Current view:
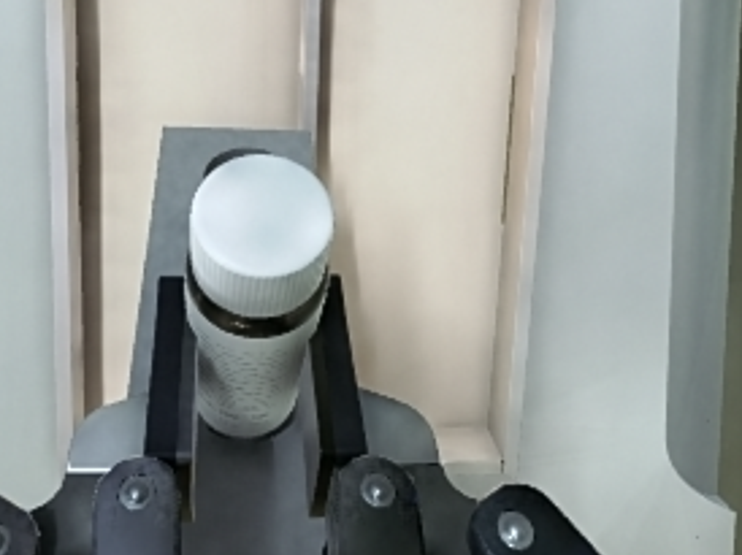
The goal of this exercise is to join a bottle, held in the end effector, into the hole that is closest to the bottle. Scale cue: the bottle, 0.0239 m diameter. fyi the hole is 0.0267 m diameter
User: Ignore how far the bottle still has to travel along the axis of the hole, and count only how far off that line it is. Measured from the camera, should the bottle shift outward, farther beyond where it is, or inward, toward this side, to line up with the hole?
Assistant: Outward
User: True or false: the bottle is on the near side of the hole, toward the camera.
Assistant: True
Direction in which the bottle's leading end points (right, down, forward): [-0.07, 0.57, 0.82]
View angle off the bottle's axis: 18 deg
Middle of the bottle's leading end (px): [244, 387]
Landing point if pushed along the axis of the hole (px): [244, 396]
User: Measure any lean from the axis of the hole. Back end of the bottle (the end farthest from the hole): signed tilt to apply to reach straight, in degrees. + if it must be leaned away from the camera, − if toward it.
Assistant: 13°
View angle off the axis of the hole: 31 deg
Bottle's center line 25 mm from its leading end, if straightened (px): [248, 321]
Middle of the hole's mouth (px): [247, 388]
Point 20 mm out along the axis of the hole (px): [250, 338]
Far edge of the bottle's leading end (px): [247, 338]
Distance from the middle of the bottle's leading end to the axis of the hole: 2.1 mm
